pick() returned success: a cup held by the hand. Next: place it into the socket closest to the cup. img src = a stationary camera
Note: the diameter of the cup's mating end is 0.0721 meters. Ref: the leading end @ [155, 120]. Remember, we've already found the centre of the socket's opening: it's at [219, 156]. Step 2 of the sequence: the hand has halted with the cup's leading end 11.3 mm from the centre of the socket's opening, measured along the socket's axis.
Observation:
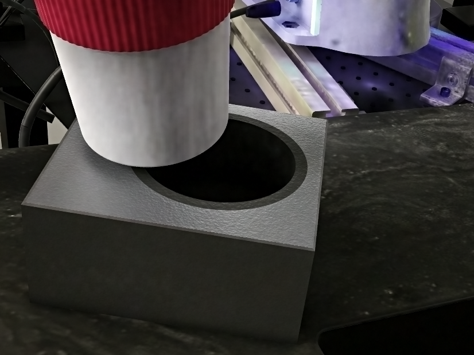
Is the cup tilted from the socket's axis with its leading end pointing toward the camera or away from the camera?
Away
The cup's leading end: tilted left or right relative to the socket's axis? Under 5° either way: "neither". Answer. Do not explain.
Right
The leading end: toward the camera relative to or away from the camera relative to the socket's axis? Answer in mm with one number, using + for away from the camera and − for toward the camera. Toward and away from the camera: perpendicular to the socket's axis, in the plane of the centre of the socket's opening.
9.9
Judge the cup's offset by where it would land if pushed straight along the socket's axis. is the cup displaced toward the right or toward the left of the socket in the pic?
toward the left
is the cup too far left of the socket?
yes
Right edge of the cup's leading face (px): [228, 118]
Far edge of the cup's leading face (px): [158, 77]
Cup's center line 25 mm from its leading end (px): [149, 75]
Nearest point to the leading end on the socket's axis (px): [221, 136]
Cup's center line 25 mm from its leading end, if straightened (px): [157, 71]
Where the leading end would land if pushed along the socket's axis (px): [154, 140]
